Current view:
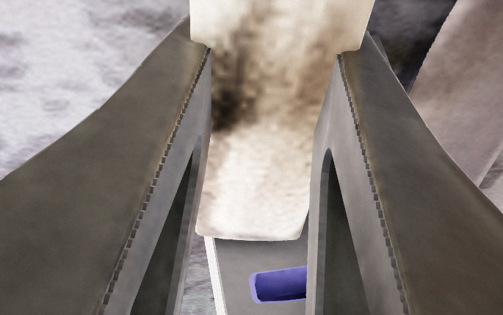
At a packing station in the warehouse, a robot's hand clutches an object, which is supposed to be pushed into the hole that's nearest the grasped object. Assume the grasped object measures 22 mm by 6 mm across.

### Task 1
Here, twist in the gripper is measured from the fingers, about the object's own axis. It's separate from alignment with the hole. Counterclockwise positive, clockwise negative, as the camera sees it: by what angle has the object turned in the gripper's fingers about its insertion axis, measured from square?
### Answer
3°

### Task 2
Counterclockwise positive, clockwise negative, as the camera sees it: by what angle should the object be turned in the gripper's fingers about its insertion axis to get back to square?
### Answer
-3°
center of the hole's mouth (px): (308, 281)
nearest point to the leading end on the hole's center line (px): (312, 272)
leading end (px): (247, 227)

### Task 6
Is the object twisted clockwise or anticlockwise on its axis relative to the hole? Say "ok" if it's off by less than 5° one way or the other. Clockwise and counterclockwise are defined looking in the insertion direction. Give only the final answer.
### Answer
clockwise

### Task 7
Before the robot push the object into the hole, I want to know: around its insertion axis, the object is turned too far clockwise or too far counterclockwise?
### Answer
Too far clockwise
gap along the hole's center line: 5 mm

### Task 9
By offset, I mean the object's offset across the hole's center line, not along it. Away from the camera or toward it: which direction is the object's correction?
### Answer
Toward the camera.

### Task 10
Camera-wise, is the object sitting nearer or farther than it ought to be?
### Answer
farther
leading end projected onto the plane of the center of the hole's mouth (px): (246, 237)
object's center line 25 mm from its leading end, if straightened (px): (257, 162)
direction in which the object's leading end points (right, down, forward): [-0.06, 0.48, 0.88]

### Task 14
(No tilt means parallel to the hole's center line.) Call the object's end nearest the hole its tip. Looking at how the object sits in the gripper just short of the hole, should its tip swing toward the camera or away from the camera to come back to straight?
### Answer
Its tip should swing 4° toward the camera.

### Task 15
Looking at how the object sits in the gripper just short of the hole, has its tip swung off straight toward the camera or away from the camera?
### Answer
Its tip has swung 4° away from the camera.
